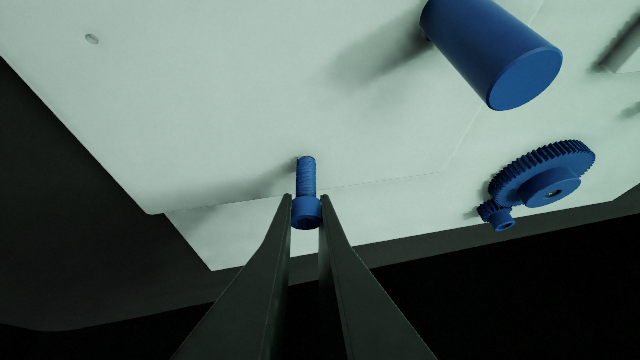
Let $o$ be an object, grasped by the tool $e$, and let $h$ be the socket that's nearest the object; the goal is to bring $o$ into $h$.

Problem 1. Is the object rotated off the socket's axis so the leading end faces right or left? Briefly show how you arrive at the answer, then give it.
Leading end at (306, 162)
20 mm back along its center line: (306, 203)
If it were straight, that would be at (314, 201)
The difference has a component of 8.6 px left
At about 2.62 px/mm, that's 8.6 / 2.62 = 3.3 mm
Its rear end leans asin(3.3 / 20) = 9° that way, so its leading end points right
So: right

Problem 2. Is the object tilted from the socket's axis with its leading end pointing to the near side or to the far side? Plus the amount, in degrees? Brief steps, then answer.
If it were straight, the object would be seen about 50° from end-on
It's seen about 52° from end-on
Its rear end leans 52 - 50 = 2° to the far side, so its leading end points to the near side
So: near side, 2°

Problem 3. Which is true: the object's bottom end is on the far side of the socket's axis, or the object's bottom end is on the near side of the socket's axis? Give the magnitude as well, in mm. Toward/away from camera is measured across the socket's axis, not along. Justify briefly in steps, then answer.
Leading end at (306, 162), socket at (305, 163)
Gap along the axis ≈ 2.7 mm
Pushed straight in, it lands at (305, 157)
Its miss has a component of 5.2 px to the near side
Scale that way ≈ 1.51 px/mm
Offset = 5.2 / 1.51 = 3.4 mm
So: near side, 3.4 mm

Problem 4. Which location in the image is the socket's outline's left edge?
(295, 165)

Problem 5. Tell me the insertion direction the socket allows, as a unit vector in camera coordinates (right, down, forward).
[-0.19, -0.79, 0.59]

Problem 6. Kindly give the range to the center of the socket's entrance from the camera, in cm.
12.4 cm

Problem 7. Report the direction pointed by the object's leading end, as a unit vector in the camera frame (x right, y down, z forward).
[-0.03, -0.82, 0.57]
